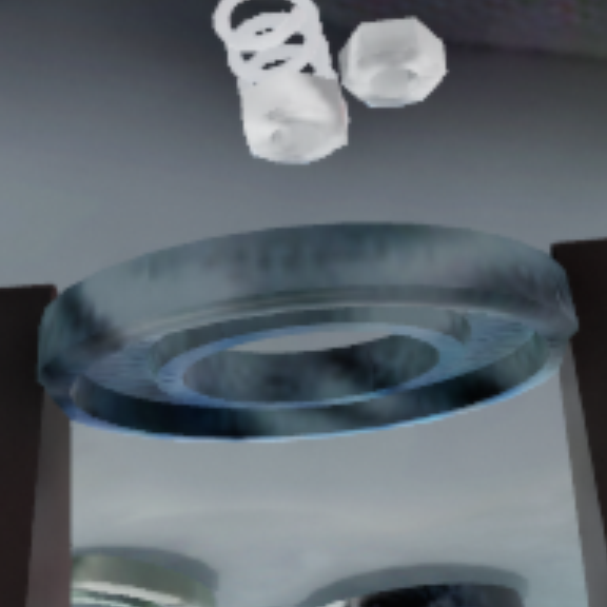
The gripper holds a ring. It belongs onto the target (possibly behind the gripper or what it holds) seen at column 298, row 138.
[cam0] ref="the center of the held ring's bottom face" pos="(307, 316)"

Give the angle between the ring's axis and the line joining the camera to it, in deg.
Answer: 73°
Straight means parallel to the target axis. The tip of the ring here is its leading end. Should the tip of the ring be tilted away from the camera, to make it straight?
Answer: Yes
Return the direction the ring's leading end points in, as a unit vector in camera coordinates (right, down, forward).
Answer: [-0.10, -0.96, 0.25]
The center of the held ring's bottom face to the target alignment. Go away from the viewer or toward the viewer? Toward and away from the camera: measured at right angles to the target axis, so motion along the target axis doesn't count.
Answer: toward
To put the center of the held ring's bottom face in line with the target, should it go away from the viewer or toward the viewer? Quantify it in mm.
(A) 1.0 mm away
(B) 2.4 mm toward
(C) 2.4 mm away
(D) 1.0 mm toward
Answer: B
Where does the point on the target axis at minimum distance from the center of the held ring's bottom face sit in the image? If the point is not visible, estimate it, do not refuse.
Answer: (311, 303)
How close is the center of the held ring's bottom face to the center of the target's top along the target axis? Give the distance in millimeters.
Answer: 17.2 mm
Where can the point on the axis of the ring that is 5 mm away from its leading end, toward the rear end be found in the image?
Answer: (312, 369)
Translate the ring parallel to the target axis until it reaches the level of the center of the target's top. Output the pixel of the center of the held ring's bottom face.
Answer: (294, 153)
